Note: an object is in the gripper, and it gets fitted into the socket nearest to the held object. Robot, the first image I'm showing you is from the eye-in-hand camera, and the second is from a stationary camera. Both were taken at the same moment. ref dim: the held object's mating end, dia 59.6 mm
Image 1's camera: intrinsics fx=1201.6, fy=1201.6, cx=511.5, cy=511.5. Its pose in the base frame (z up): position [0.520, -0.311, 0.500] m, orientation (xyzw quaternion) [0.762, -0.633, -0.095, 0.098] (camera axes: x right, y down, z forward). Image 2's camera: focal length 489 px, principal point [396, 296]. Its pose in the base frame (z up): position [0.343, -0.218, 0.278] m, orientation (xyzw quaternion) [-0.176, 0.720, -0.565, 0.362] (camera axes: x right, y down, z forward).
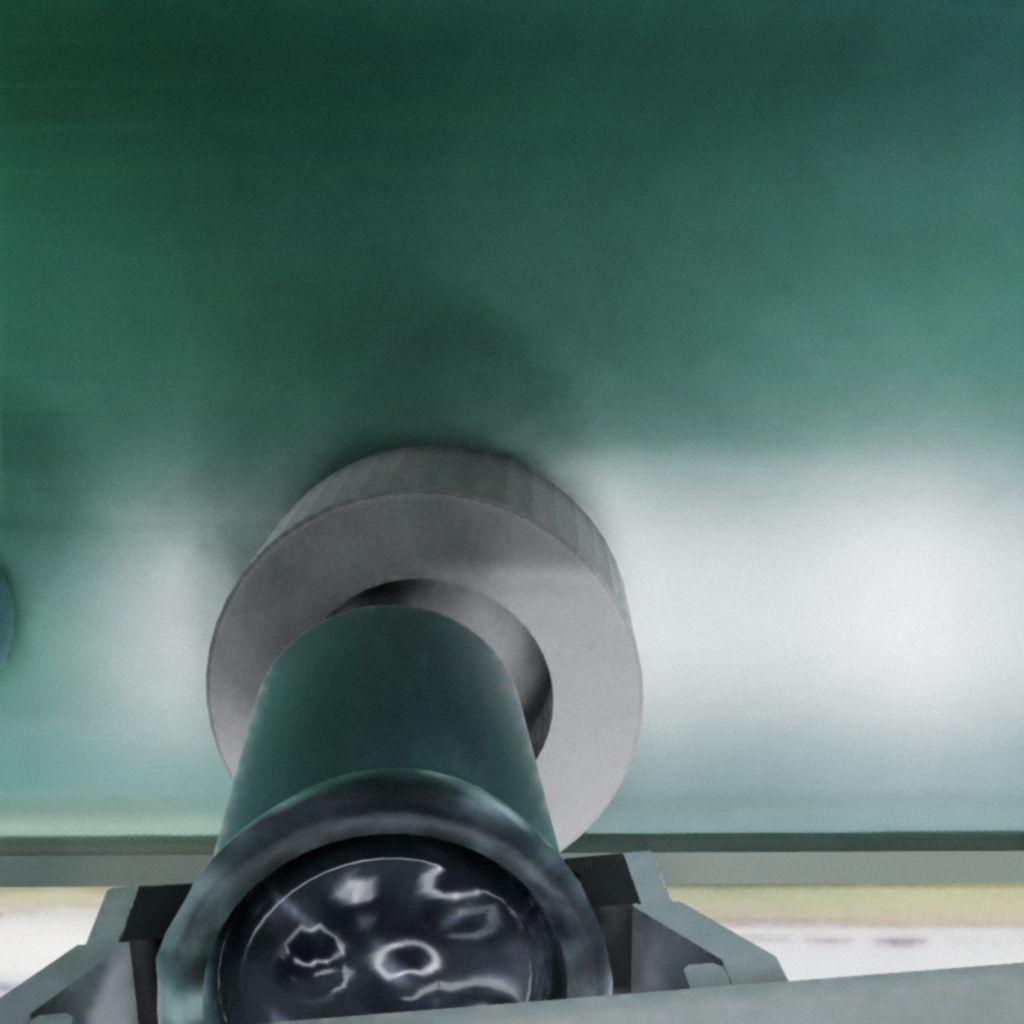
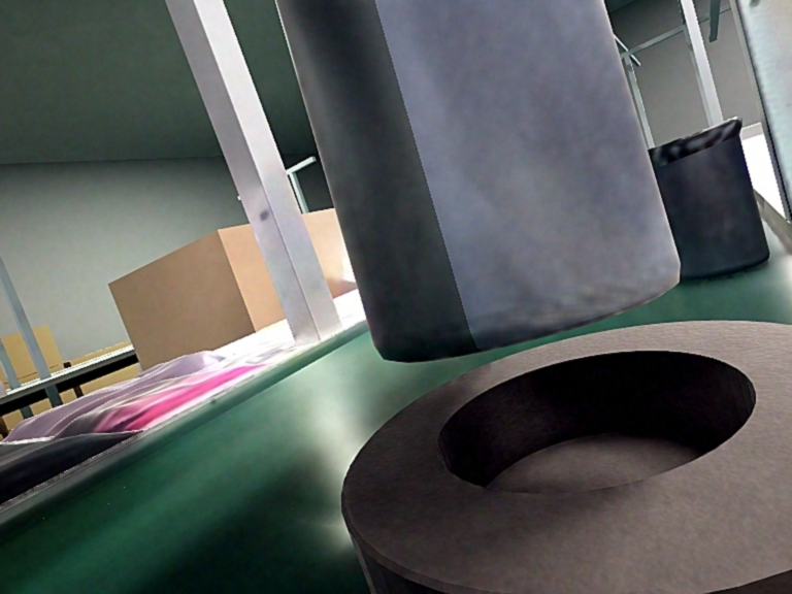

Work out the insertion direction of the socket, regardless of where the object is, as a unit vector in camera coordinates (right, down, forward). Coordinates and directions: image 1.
[0.02, -0.27, 0.96]
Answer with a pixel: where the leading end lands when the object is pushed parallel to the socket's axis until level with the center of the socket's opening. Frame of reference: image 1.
[399, 686]
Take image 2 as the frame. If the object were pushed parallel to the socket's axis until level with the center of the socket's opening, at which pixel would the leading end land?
[551, 420]
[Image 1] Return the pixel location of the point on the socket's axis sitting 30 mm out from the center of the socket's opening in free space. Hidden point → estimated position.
[411, 759]
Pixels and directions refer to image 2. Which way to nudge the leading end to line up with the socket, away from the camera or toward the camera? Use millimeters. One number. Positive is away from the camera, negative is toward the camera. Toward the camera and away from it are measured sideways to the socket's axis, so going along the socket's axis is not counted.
4.0
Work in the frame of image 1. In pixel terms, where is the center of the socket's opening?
[423, 701]
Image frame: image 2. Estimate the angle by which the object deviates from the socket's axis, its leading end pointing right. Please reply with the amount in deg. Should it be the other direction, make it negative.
-1
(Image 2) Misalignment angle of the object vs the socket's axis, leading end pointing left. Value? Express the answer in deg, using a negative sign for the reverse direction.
1
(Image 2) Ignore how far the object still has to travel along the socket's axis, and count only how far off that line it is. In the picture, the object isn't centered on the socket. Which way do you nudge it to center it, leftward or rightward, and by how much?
Rightward, 5.7 mm
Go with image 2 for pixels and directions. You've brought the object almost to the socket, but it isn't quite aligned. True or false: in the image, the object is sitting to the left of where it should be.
True
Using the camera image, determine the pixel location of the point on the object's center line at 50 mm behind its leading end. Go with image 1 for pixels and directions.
[388, 839]
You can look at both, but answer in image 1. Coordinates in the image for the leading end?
[388, 725]
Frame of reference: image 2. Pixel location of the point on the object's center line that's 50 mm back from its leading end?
[452, 87]
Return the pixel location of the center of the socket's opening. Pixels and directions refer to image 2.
[576, 406]
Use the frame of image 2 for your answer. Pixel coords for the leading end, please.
[521, 323]
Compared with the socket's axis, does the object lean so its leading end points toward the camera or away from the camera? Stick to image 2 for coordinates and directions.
Toward
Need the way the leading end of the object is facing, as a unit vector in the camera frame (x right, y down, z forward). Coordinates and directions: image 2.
[0.28, 0.96, -0.01]
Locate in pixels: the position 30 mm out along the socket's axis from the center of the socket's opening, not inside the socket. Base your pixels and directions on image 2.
[535, 272]
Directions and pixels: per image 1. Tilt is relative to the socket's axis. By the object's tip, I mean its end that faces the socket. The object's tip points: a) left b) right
a
